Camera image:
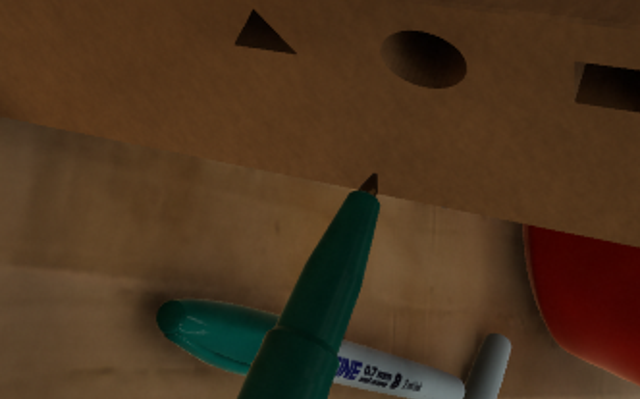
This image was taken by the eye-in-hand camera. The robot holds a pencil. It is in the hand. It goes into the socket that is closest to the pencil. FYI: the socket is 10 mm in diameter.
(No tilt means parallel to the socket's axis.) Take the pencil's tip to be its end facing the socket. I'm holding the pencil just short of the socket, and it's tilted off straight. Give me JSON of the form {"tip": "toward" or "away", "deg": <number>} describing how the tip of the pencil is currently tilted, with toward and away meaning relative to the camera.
{"tip": "toward", "deg": 6.4}

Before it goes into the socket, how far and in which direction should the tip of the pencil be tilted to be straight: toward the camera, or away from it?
6.4° away from the camera

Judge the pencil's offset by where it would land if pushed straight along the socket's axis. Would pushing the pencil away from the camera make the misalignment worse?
Yes

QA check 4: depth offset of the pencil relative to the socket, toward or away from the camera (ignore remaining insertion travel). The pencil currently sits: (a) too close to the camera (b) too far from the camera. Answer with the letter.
b

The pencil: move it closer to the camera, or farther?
Closer
